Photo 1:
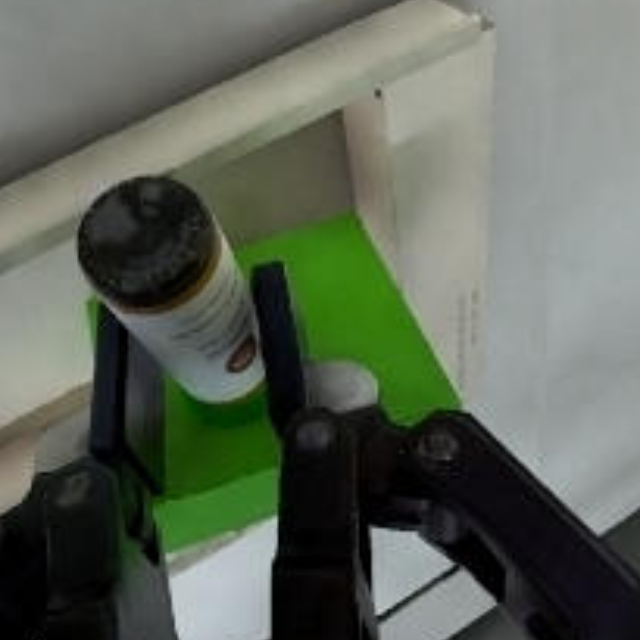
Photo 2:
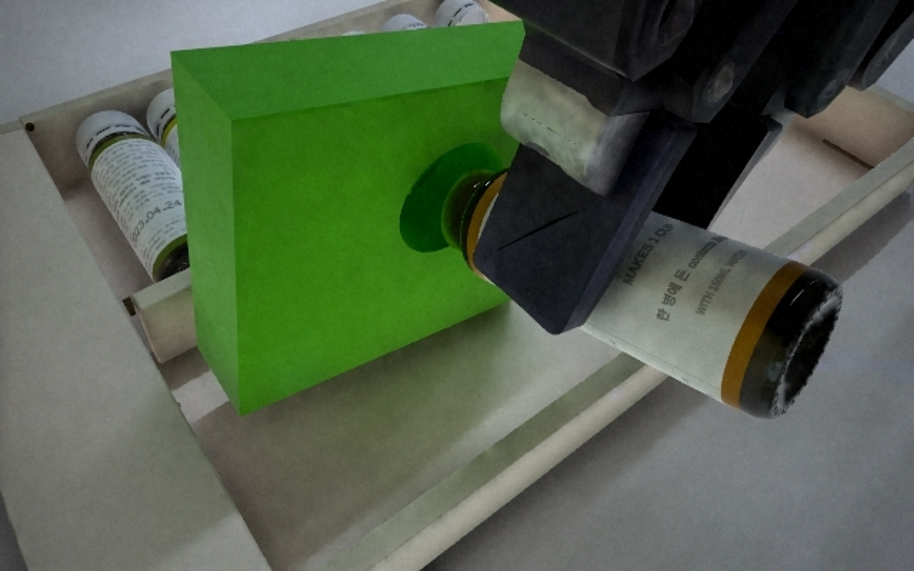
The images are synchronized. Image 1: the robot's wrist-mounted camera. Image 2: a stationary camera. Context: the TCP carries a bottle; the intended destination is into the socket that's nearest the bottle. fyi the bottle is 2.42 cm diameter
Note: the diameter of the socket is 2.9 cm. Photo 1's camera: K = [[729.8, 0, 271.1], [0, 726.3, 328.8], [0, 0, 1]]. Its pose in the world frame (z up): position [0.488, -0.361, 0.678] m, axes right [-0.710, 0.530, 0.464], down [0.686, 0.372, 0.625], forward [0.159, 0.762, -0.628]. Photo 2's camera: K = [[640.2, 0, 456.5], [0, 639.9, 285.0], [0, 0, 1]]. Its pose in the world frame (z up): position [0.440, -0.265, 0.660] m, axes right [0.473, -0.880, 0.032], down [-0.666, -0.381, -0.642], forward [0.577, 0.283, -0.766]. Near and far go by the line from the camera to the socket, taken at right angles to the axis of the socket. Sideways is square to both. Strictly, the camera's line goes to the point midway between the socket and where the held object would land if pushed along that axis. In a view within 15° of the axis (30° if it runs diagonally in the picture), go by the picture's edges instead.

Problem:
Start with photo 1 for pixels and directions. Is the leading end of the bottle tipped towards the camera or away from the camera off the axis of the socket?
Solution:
away
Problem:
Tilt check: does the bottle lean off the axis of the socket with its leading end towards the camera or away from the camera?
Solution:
away
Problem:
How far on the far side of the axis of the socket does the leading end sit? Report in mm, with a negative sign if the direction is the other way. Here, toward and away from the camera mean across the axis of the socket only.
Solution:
-3
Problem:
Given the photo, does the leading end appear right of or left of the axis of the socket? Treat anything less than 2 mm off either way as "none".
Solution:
none
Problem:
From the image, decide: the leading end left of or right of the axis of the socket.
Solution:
right
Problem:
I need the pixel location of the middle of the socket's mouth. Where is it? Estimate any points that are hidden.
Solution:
(233, 380)
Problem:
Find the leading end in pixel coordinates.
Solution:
(233, 370)
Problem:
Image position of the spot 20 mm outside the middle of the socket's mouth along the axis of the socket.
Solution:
(213, 333)
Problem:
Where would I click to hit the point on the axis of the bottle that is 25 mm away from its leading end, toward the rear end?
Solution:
(208, 333)
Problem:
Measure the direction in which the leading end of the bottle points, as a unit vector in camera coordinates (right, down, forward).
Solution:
[0.17, 0.38, 0.91]
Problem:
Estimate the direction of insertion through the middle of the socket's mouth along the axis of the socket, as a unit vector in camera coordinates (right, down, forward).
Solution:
[0.19, 0.62, 0.76]
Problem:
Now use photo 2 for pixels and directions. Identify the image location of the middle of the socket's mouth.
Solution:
(453, 200)
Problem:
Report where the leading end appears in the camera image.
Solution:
(472, 209)
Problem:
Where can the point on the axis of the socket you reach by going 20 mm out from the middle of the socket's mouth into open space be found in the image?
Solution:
(511, 253)
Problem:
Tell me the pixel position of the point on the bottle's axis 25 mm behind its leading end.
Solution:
(564, 249)
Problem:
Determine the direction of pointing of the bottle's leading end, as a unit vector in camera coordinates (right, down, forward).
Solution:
[-0.69, -0.38, 0.62]
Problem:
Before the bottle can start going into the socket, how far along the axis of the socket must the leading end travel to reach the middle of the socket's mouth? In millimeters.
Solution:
7 mm
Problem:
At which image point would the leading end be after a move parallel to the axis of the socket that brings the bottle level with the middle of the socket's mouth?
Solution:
(451, 191)
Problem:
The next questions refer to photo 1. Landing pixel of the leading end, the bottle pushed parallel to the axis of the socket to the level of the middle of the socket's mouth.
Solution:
(240, 387)
